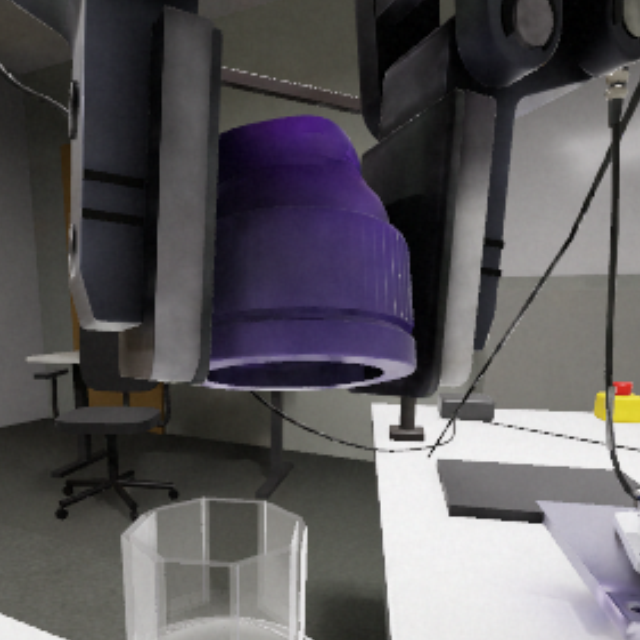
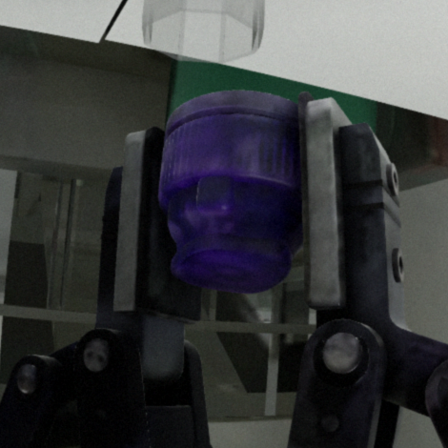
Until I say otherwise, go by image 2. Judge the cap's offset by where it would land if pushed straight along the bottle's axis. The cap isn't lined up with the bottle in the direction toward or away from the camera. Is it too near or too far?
Too near
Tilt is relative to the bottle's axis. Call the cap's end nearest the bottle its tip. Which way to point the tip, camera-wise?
Toward the camera.
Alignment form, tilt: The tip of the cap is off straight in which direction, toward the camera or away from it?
The tip is off straight by 14.6° away from the camera.
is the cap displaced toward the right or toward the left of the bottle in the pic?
toward the right
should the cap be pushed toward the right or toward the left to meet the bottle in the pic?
toward the left
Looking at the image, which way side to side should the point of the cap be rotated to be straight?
Left
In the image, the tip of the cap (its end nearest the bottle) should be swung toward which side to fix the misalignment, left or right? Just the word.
left
